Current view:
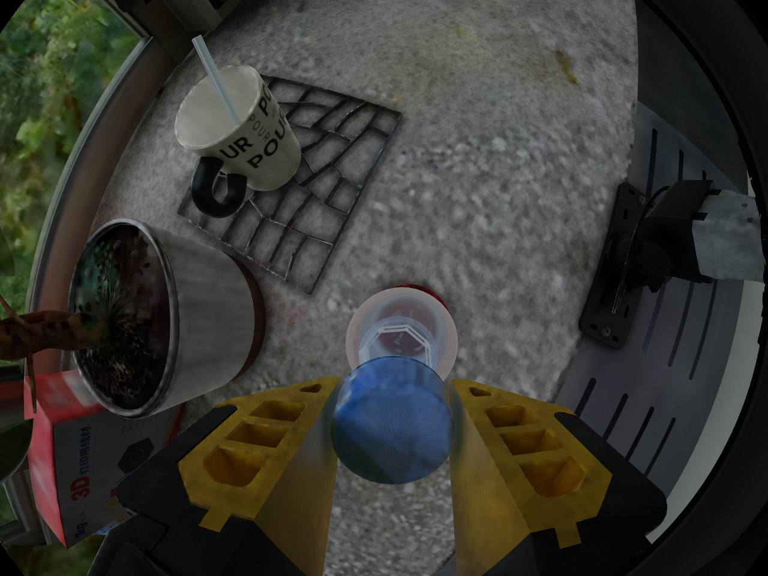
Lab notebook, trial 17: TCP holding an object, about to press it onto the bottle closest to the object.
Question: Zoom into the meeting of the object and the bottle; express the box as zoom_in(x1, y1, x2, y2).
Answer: zoom_in(270, 280, 500, 510)
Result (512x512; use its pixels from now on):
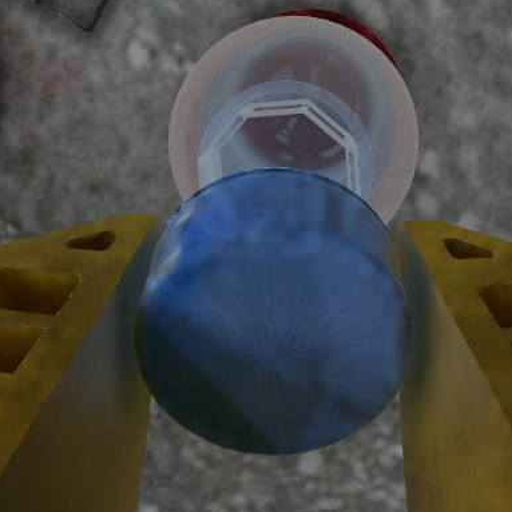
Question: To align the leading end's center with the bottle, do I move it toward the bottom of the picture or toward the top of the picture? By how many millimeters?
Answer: 9.5 mm up
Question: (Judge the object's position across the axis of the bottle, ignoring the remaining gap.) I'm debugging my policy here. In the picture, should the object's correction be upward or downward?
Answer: Upward
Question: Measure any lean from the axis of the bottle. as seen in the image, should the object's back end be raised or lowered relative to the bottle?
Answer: it should be raised.
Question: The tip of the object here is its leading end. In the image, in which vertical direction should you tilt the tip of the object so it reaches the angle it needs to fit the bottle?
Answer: Down
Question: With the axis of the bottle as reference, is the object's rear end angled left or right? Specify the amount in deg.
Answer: 3 degrees right
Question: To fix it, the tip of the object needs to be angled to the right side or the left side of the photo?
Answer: It needs to be angled to the right side.
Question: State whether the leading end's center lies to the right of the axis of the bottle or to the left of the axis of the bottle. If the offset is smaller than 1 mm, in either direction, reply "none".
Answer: none
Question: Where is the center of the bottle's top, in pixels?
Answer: (279, 187)
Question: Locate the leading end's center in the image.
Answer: (275, 279)
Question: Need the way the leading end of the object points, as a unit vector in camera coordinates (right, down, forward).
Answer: [0.04, -0.10, 0.99]
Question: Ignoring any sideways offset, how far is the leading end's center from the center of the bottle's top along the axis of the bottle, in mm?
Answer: Hard to tell from nearly end-on: probably 12 to 24 mm. A look from the side would help.
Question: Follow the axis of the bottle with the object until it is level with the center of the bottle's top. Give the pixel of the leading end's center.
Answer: (282, 245)
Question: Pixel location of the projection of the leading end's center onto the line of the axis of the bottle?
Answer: (271, 210)
